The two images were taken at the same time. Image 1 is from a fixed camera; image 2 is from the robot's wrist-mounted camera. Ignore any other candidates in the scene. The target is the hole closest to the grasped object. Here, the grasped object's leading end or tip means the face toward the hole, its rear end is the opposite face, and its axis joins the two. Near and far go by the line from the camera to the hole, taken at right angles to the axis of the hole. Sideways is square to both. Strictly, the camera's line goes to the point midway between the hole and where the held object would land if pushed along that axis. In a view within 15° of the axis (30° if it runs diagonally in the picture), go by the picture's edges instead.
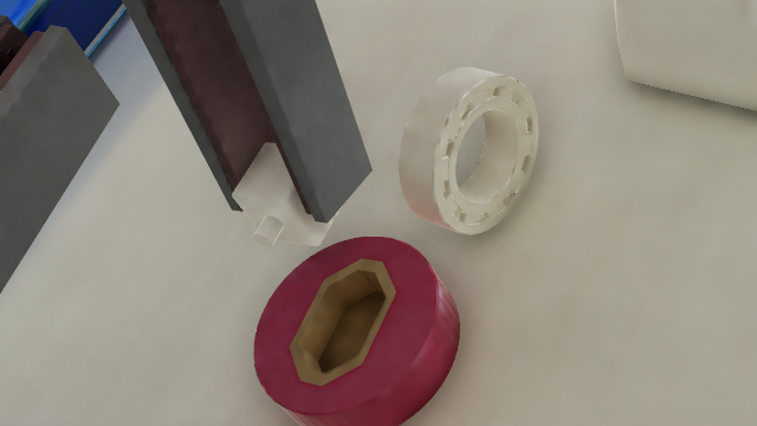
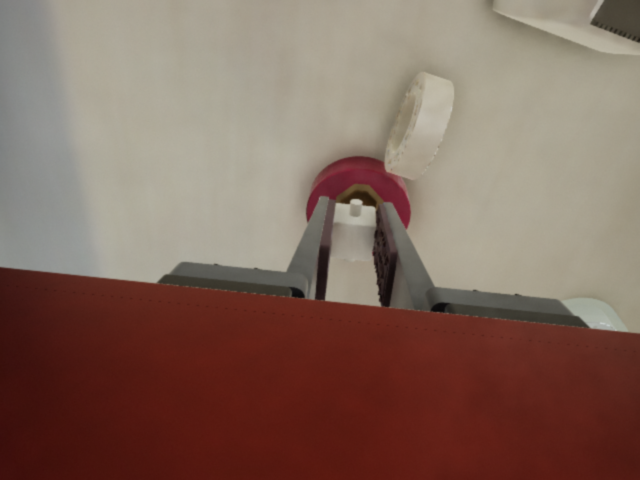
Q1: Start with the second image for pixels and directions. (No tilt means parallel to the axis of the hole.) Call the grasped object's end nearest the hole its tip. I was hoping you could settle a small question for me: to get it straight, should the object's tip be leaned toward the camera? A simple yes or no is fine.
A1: Yes
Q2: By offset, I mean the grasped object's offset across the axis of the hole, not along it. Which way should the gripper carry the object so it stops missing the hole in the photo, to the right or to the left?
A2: It should carry it to the right.
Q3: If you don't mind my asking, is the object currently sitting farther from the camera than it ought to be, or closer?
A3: closer
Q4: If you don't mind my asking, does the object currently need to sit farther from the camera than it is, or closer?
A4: farther
